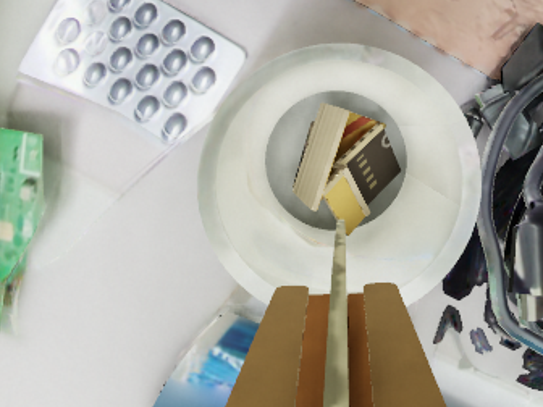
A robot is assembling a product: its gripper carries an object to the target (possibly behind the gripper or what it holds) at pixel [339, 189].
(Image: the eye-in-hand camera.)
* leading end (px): (341, 220)
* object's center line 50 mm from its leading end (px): (339, 275)
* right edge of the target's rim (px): (477, 188)
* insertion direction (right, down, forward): [-0.06, -0.30, 0.95]
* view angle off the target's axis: 9°
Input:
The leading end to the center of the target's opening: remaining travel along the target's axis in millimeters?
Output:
Can't tell exactly from nearly end-on: roughly 0 to 6 mm. A side view would help.
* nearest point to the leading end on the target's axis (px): (340, 190)
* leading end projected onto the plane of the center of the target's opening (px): (340, 218)
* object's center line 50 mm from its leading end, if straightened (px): (347, 281)
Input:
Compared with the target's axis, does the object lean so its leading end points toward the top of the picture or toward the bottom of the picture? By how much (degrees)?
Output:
down, 1°
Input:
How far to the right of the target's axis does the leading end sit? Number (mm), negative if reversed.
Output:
0.2
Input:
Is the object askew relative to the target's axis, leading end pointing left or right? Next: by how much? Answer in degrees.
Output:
right, 2°
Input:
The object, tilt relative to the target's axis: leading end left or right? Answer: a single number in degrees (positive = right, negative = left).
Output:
2
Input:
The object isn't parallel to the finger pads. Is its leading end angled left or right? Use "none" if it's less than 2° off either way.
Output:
none
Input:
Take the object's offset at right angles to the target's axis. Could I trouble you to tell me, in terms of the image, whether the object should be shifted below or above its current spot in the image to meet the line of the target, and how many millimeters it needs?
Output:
Above, 8.5 mm
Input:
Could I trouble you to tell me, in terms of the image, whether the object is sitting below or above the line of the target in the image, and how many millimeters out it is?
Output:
Below, 8.5 mm
